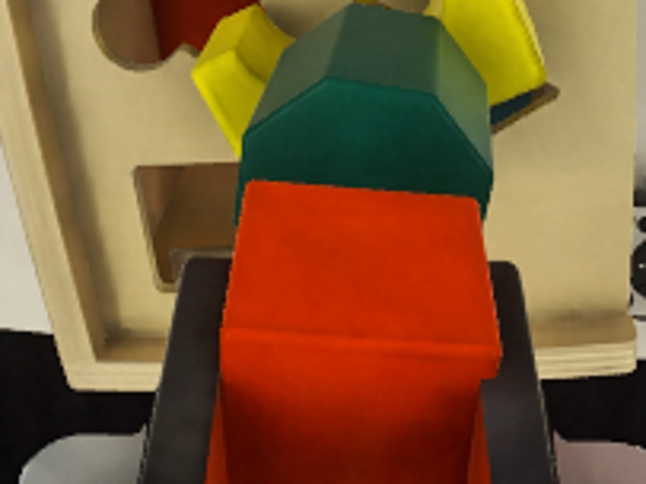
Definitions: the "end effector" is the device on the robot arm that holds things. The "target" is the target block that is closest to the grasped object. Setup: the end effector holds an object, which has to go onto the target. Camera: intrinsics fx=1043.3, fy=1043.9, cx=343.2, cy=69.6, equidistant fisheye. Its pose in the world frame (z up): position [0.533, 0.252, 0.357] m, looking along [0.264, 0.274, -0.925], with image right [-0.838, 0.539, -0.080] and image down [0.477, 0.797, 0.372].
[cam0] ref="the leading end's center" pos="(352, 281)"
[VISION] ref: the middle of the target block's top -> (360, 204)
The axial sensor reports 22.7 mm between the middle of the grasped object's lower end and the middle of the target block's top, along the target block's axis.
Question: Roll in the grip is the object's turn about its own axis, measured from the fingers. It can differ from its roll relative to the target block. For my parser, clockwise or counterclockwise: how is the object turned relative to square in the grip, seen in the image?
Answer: clockwise
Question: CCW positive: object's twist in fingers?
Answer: -4°
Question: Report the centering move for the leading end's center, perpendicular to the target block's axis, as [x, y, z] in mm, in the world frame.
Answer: [1.0, 0.7, 0.0]
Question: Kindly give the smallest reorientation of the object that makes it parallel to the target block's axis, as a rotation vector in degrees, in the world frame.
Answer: [6, 0, 0]
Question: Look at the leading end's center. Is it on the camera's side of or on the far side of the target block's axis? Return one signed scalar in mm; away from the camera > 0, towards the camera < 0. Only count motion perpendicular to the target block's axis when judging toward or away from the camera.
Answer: -1
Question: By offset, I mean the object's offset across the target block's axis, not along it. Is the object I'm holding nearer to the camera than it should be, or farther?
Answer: It's nearer than it should be.
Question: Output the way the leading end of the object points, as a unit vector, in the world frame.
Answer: [0.01, -0.10, -0.99]
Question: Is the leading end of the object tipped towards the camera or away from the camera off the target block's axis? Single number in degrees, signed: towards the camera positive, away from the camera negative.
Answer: 4
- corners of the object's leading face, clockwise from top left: (246, 175), (479, 193), (446, 372), (240, 357)
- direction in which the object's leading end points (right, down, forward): [0.02, -0.45, 0.89]
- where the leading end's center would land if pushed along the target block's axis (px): (363, 197)
